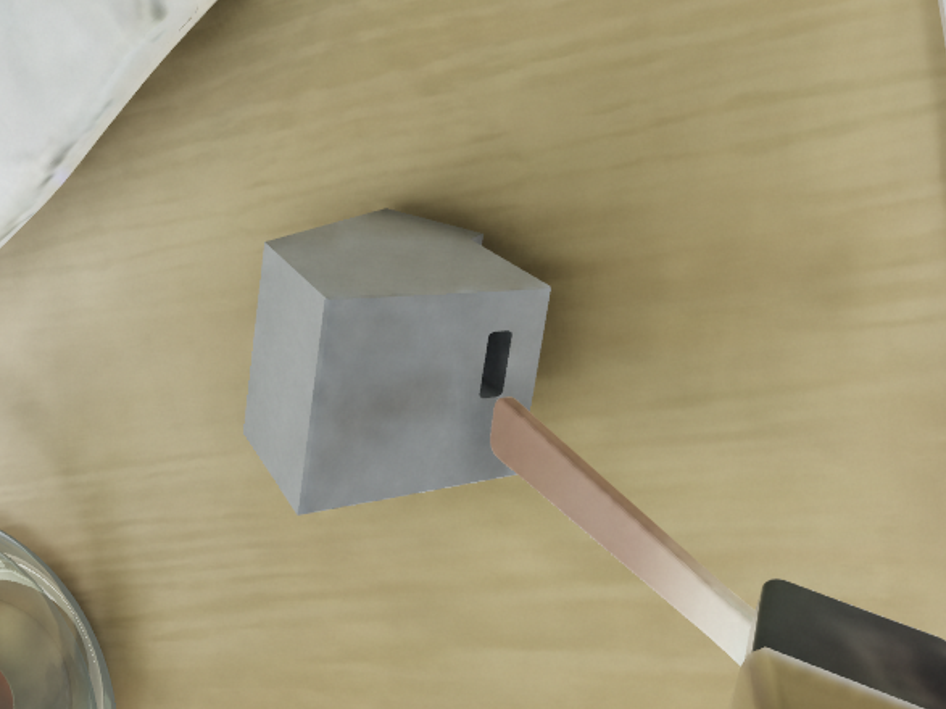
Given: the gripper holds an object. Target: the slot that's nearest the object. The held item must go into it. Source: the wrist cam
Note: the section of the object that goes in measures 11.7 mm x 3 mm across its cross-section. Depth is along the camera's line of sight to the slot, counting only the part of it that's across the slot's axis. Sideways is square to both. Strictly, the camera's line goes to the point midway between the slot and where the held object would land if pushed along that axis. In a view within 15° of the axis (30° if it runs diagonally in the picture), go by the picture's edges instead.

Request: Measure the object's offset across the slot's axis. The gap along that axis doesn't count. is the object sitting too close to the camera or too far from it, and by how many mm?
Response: too close to the camera, 4 mm
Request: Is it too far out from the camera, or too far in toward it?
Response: Too far in toward the camera, 4 mm.
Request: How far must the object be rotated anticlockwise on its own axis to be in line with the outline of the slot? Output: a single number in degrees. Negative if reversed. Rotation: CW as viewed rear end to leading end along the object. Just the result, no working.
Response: -2
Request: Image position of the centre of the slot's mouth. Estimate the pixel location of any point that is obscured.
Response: (495, 364)
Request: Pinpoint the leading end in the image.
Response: (497, 420)
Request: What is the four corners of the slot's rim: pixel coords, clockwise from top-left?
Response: (489, 332), (512, 330), (502, 396), (478, 399)
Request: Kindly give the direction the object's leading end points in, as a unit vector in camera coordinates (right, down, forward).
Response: [-0.54, -0.23, 0.81]
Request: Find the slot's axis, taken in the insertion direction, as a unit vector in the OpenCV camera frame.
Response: [-0.55, -0.23, 0.80]
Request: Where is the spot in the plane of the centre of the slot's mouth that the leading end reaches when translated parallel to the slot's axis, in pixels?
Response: (459, 387)
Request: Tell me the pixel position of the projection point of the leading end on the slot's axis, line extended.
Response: (535, 395)
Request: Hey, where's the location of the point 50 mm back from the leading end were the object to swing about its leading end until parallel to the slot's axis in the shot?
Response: (677, 575)
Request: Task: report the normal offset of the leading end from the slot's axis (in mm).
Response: 9 mm
